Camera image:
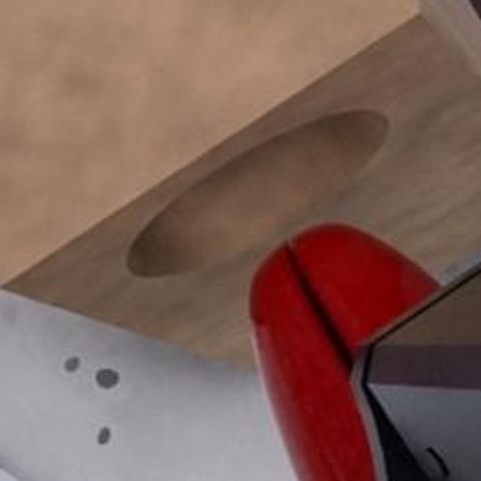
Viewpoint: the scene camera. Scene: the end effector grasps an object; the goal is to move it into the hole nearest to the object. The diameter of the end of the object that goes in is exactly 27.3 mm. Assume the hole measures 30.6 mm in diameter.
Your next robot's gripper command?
Tilt the object's rear end 2.5 degrees left and 10.7 degrees to the near side, pivoting on its leading end. Then push it straight in.
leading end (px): x=288, y=239
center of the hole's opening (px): x=258, y=196
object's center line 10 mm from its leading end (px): x=342, y=322
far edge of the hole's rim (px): x=278, y=230
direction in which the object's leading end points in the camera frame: [-0.53, -0.83, 0.16]
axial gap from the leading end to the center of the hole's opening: 6 mm
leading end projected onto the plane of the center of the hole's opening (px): x=261, y=194
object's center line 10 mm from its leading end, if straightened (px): x=337, y=322
